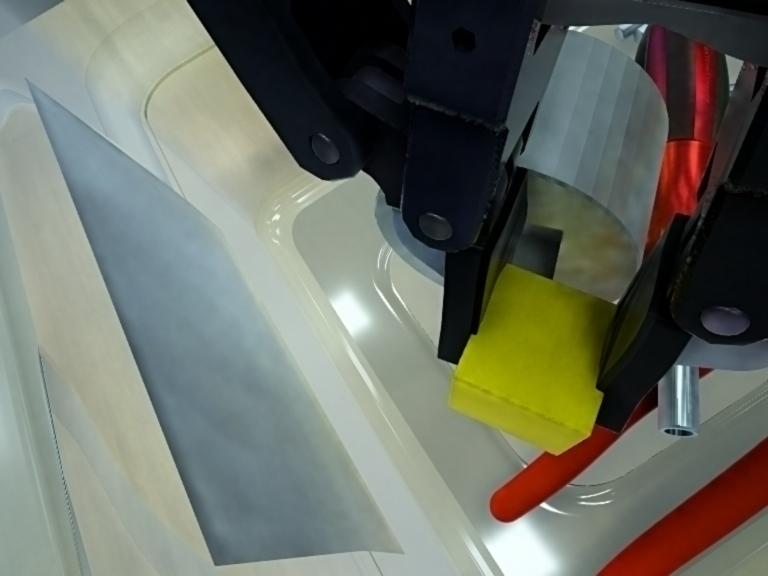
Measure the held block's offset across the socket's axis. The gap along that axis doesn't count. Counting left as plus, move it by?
14.6 mm
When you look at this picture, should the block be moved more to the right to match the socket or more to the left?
left
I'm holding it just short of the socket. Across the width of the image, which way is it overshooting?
To the right.
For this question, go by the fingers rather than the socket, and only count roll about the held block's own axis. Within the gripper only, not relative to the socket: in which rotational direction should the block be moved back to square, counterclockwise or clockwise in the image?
Counterclockwise
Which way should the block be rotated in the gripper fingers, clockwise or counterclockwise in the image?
Counterclockwise
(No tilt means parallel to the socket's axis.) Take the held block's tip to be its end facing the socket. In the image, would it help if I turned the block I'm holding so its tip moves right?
No
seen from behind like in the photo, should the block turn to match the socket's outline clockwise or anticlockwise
anticlockwise
